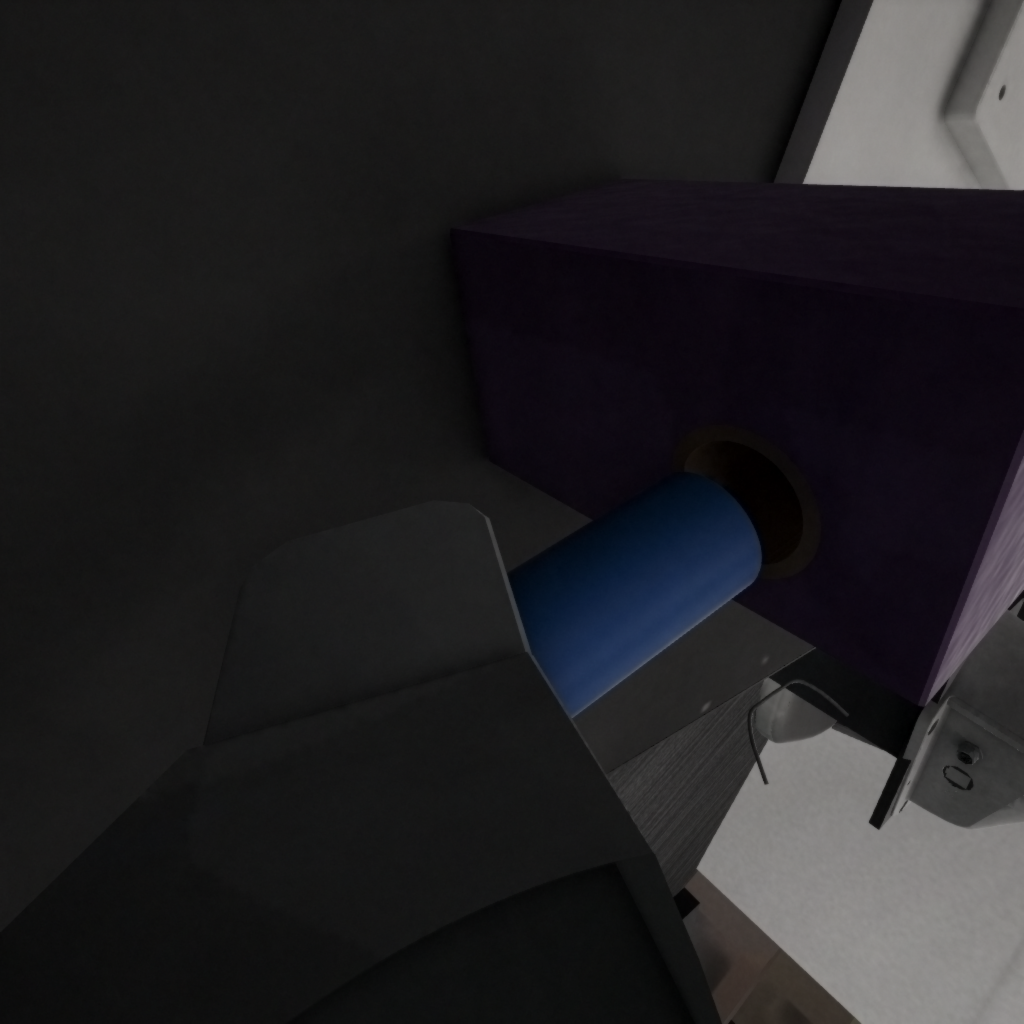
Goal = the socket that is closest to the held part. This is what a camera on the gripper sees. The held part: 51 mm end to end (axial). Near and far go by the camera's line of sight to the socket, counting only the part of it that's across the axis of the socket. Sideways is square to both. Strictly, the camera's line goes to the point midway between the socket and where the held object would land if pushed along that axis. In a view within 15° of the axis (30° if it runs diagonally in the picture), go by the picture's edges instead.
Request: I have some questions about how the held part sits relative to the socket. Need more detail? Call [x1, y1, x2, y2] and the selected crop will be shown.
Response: [470, 260, 990, 780]
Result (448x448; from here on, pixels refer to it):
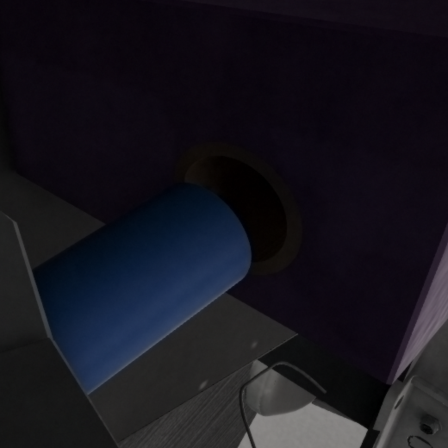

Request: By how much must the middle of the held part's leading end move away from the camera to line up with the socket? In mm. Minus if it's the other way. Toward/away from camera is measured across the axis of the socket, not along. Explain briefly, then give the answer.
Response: Leading end at (206, 230), socket at (230, 209)
Gap along the axis ≈ 8.1 mm
Pushed straight in, it lands at (243, 204)
Its miss has a component of 13.7 px toward the camera
Scale that way ≈ 5.2 px/mm
Offset = 13.7 / 5.2 = 2.6 mm
Answer: 2.6

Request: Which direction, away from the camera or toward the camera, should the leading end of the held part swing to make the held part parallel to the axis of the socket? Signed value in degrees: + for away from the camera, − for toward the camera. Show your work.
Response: Leading end at (206, 230)
20 mm back along its center line: (88, 309)
If it were straight, that would be at (94, 308)
The difference has a component of 6.6 px away from the camera
At about 3.79 px/mm, that's 6.6 / 3.79 = 1.7 mm
Its tail end leans asin(1.7 / 20) = 5° that way, so its leading end points toward the camera
Answer: 5
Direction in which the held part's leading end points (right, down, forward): [0.81, -0.46, 0.36]
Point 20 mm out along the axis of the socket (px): (132, 278)
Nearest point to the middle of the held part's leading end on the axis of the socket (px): (193, 235)
